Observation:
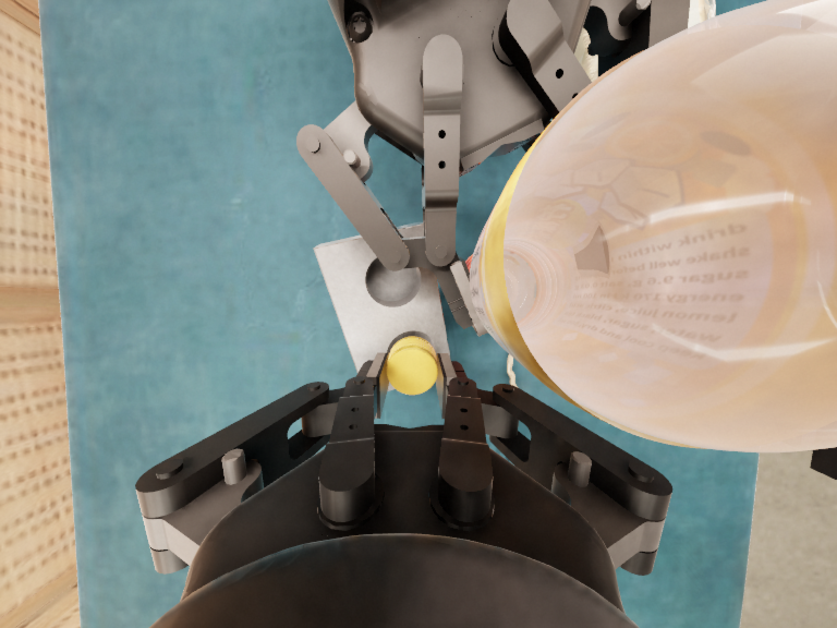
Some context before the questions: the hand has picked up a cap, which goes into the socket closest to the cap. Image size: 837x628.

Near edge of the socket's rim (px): (403, 332)
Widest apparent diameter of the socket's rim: 49 px
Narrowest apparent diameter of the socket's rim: 42 px
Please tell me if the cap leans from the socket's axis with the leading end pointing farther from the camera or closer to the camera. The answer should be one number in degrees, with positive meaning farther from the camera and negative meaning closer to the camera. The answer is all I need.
+14
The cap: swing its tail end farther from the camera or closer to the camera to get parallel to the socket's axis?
Farther
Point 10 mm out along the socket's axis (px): (414, 361)
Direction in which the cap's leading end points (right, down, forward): [-0.01, -0.17, 0.99]
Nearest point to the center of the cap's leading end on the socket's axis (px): (413, 359)
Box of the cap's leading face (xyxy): [389, 336, 436, 381]
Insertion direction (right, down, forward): [-0.21, -0.35, 0.91]
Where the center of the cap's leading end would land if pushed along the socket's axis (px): (410, 353)
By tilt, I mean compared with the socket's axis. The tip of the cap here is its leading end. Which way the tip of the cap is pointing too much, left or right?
It points too much to the right.
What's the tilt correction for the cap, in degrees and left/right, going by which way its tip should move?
7° left
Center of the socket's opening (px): (411, 353)
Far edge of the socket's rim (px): (418, 372)
